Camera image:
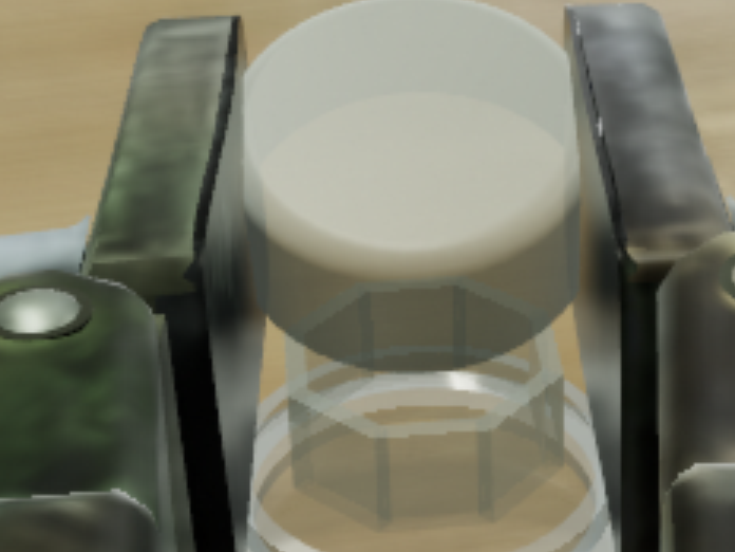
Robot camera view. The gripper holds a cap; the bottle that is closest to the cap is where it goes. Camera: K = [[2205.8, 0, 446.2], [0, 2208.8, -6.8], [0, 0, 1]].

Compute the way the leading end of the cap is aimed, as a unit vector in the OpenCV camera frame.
[0.03, 0.72, 0.70]
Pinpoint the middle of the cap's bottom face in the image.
[416, 224]
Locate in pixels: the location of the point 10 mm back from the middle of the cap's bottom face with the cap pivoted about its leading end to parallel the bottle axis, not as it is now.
[411, 98]
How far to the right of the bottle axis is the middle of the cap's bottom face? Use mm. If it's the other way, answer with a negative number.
0.0
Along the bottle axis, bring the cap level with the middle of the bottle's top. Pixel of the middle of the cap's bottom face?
[419, 314]
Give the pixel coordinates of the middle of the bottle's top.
[421, 352]
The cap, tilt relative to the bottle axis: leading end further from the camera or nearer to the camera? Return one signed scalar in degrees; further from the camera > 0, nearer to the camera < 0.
+19
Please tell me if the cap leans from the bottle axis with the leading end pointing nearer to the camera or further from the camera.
Further
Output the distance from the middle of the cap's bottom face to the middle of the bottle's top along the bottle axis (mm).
7.4 mm
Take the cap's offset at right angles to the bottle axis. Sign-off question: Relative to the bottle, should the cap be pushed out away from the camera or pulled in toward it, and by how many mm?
In toward the camera, 4.7 mm
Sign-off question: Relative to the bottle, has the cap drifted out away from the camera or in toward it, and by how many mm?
Out away from the camera, 4.7 mm
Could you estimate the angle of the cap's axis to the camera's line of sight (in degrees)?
40 deg
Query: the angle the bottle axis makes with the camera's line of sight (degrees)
55 deg
